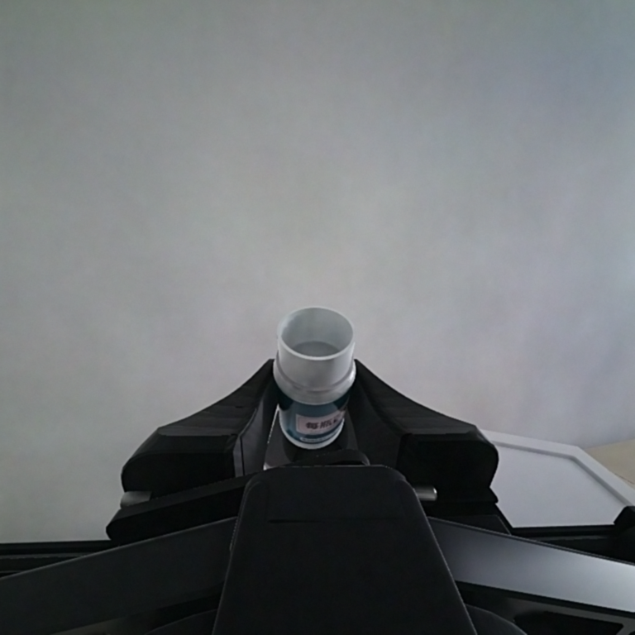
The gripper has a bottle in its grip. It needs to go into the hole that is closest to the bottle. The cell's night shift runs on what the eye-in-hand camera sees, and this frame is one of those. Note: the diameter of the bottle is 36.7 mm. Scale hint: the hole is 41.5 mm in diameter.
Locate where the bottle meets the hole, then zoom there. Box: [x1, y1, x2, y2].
[130, 260, 410, 540]
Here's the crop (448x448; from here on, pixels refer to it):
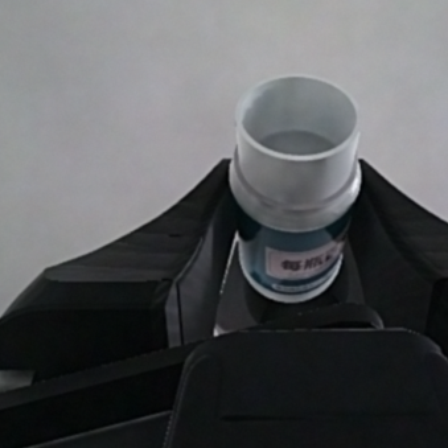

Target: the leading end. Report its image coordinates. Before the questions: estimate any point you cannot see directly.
(290, 249)

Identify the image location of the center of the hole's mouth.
(296, 279)

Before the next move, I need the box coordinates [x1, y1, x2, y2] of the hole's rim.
[243, 234, 349, 337]

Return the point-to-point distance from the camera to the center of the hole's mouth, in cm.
15.7 cm

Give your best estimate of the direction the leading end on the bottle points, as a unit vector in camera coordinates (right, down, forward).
[-0.05, 0.78, 0.63]

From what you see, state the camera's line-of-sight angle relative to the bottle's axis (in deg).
27 degrees

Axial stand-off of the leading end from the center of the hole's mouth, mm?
18.8 mm

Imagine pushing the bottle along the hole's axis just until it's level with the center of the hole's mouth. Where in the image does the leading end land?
(295, 280)

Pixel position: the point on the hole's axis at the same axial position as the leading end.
(291, 249)

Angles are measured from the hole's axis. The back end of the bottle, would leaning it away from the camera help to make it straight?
Yes

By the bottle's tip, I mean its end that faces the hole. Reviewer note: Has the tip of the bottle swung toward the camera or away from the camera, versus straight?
The tip has swung 10° away from the camera.

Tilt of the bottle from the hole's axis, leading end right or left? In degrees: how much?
left, 6 degrees

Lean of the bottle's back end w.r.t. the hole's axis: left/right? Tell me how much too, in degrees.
right, 6 degrees

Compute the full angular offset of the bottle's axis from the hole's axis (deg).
11 degrees
